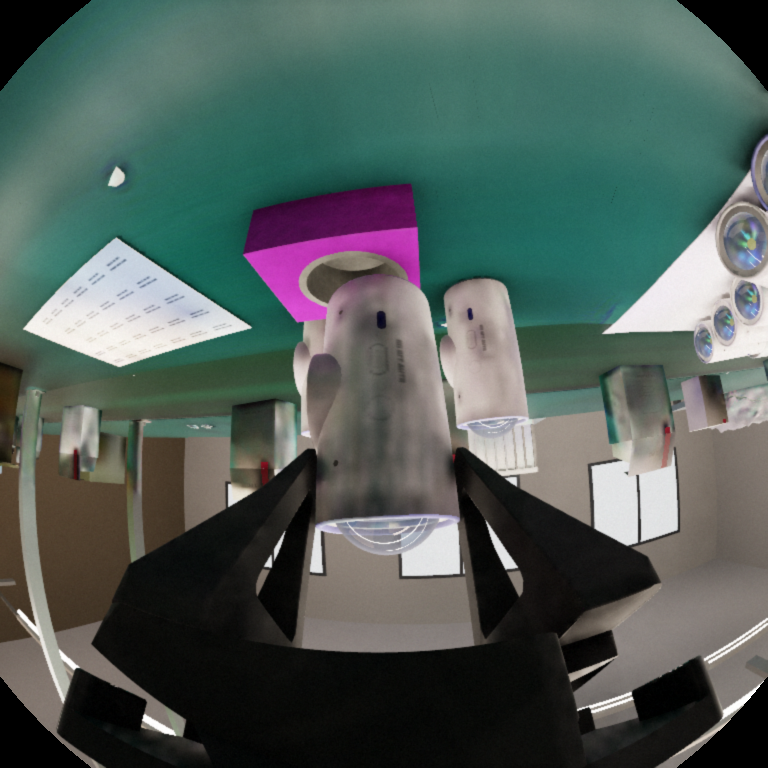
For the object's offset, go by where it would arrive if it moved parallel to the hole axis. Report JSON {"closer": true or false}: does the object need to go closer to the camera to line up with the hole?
{"closer": false}
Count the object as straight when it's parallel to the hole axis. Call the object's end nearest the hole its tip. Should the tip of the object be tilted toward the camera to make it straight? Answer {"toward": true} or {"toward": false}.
{"toward": true}
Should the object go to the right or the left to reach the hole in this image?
The left
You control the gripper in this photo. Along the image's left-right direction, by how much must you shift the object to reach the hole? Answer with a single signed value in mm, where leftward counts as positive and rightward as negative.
+12 mm
